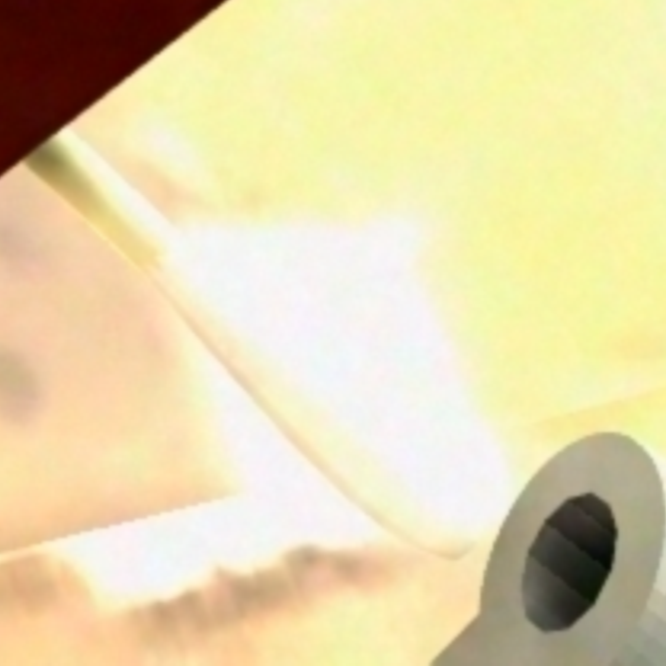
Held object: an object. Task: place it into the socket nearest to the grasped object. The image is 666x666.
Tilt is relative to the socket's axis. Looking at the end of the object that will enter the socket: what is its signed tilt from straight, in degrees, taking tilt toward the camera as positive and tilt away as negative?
-15°
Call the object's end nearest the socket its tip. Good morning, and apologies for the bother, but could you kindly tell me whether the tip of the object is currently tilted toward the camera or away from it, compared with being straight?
Away
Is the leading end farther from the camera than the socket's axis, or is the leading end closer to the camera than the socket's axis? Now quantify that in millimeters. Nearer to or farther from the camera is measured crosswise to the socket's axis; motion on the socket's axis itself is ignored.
2 mm farther
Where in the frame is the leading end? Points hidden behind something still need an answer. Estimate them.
[470, 540]
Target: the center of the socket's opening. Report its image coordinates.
[568, 561]
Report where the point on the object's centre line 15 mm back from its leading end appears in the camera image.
[264, 350]
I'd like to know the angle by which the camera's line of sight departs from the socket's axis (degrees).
58
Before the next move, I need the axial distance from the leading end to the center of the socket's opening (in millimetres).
3
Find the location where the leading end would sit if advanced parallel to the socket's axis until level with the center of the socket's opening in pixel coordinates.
[525, 583]
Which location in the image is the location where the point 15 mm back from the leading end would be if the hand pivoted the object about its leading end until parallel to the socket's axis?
[217, 345]
